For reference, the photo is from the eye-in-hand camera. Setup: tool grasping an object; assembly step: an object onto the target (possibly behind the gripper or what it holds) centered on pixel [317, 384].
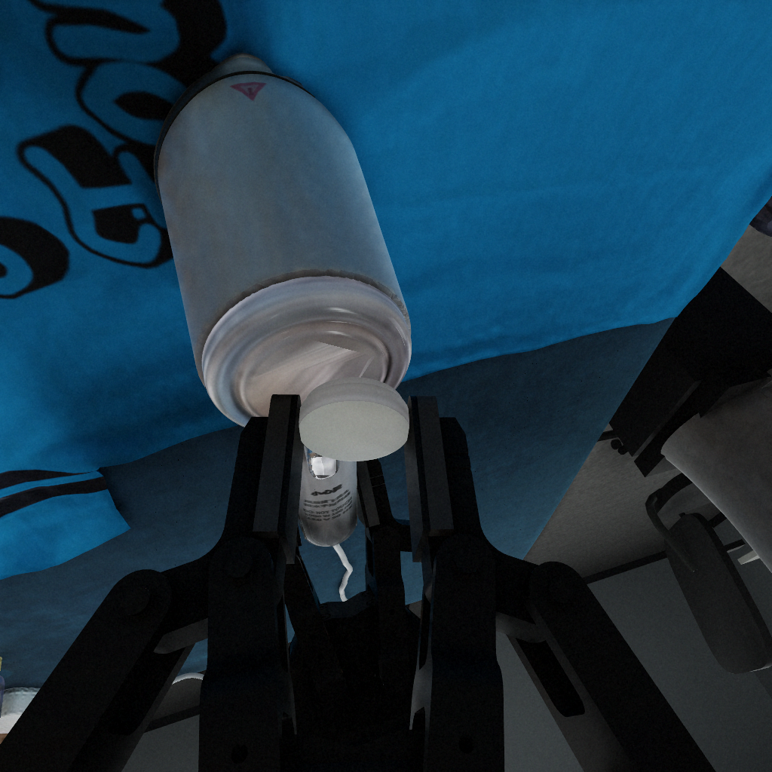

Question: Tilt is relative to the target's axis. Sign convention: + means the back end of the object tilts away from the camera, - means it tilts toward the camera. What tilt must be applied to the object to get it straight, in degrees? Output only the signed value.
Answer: +2
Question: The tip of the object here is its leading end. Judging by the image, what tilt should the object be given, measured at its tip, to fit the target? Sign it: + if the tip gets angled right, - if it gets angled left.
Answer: -15°
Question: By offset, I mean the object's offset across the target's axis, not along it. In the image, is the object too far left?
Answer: No
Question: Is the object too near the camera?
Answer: No
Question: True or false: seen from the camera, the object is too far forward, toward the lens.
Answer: False
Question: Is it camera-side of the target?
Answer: No.
